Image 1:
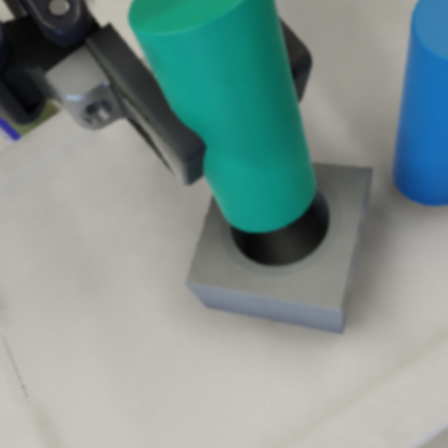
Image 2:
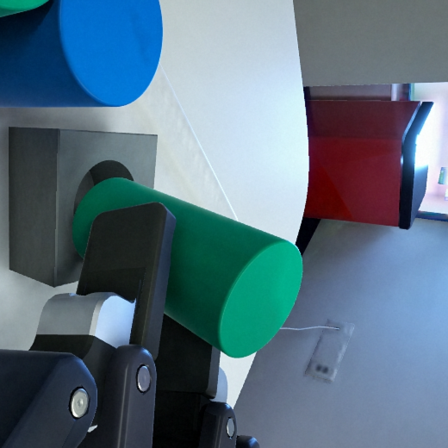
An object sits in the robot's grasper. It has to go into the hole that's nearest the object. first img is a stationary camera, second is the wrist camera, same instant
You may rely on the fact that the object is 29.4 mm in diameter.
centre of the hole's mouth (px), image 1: x=279, y=220
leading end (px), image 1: x=267, y=194
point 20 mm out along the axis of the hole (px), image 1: x=268, y=183
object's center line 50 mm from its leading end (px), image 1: x=209, y=31
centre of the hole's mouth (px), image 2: x=107, y=206
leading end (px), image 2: x=109, y=221
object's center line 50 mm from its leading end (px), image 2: x=232, y=285
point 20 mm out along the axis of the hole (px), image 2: x=154, y=215
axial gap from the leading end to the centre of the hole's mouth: 0.0060 m
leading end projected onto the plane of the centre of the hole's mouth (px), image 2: x=96, y=218
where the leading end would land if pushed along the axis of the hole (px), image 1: x=270, y=205
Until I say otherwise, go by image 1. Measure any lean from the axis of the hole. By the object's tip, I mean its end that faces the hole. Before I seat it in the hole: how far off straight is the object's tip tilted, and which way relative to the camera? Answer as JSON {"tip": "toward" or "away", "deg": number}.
{"tip": "toward", "deg": 12}
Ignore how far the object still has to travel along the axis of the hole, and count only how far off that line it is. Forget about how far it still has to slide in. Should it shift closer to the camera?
Yes
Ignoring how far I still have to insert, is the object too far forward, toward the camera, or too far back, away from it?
It's too far back.
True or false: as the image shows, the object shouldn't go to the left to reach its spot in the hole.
True
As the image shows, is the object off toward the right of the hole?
No
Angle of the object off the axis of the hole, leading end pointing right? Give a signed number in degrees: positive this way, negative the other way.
2
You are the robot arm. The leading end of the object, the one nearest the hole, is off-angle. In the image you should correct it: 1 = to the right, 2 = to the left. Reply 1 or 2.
2
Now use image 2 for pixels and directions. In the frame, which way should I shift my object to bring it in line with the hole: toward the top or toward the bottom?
top
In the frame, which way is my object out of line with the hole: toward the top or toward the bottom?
bottom
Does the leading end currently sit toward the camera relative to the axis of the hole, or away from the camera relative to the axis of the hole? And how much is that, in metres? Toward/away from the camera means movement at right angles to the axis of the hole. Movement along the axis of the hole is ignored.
toward, 0.0039 m
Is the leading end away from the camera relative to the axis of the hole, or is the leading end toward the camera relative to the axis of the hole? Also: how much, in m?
toward, 0.0039 m
